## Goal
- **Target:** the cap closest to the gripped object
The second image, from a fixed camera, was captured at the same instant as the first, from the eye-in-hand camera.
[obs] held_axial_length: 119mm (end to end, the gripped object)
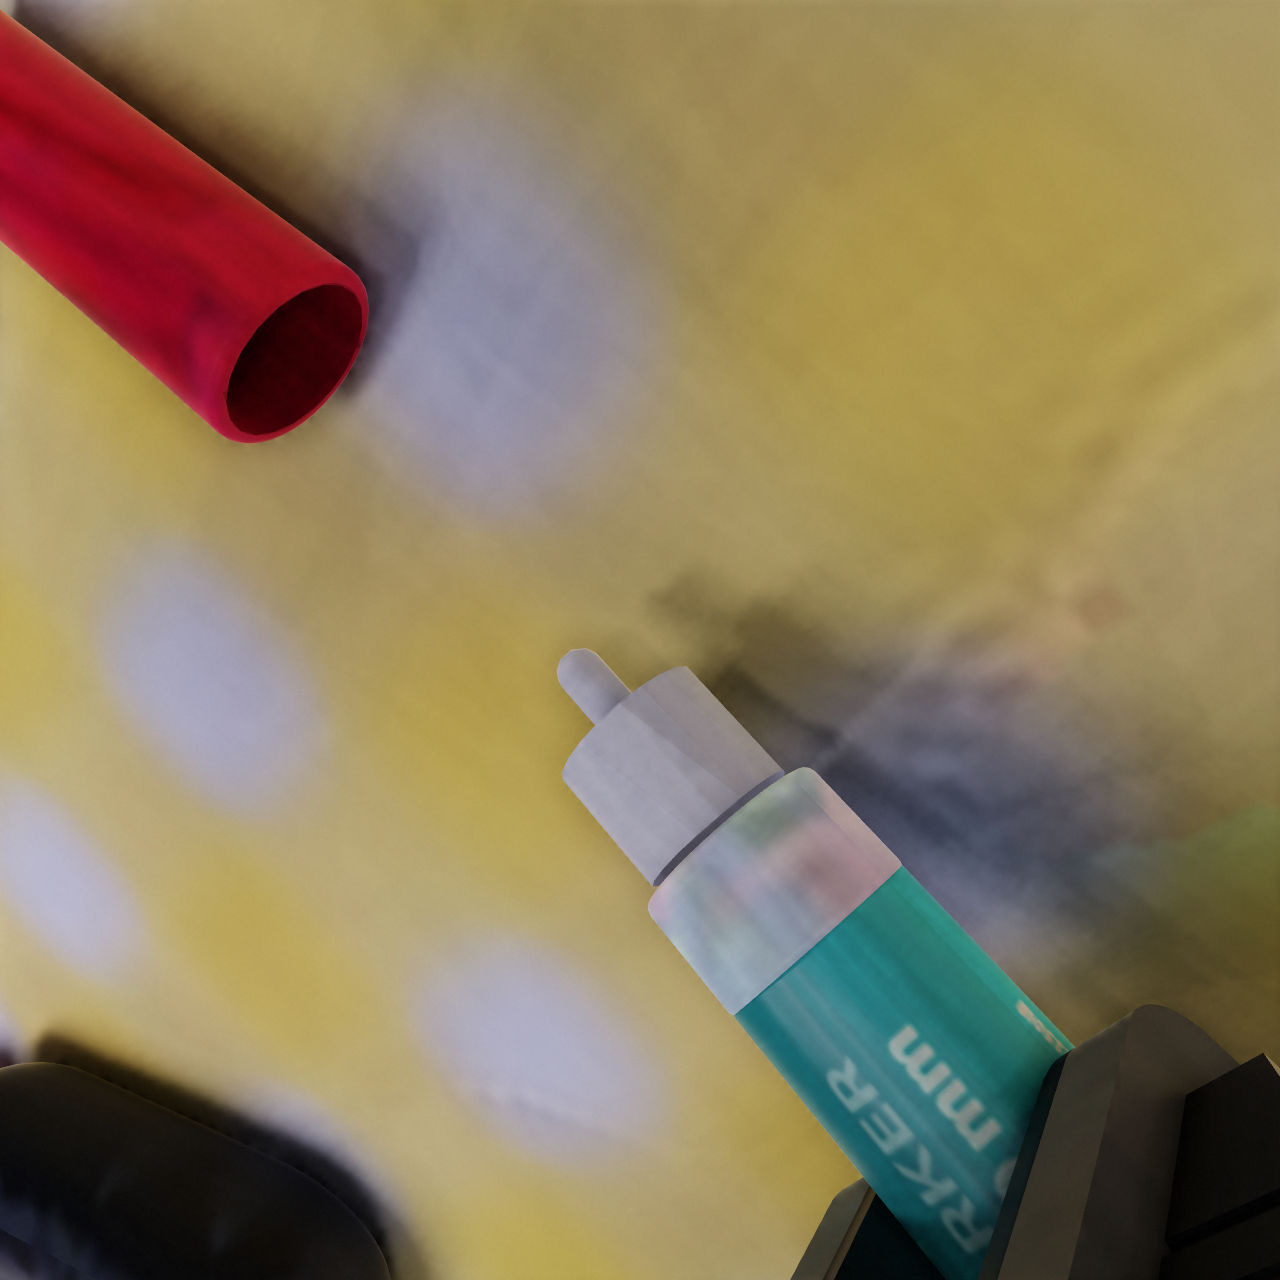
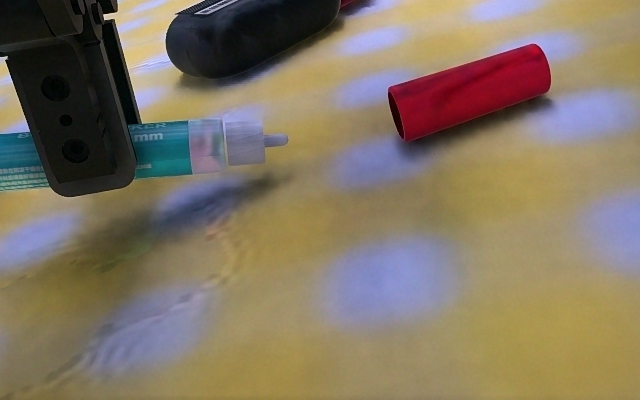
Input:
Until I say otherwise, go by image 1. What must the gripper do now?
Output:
Swing the gripped object's rear end 8.6° up in the image and 11.1° farther from the camera, pivoting on its leading end. Move the gripped object 4.5 mm up in the image and 1.8 mm closer to the camera. Then guide it straight in.
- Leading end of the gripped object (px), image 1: x=566, y=655
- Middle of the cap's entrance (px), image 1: x=296, y=361
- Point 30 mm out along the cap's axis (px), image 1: x=594, y=601
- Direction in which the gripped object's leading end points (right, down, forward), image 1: [-0.65, -0.70, 0.30]
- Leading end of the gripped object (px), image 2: x=288, y=139
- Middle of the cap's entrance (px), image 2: x=396, y=115
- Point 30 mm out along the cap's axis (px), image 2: x=294, y=148
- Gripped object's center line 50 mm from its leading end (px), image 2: x=107, y=154
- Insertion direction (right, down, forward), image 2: [0.95, -0.31, 0.02]
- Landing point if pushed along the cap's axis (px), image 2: x=391, y=105
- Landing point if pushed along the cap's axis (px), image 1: x=268, y=413
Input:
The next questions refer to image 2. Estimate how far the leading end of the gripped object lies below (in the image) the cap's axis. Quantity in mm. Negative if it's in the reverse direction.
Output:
-2.9
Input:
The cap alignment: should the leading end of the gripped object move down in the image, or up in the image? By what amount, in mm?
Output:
Down, 2.9 mm
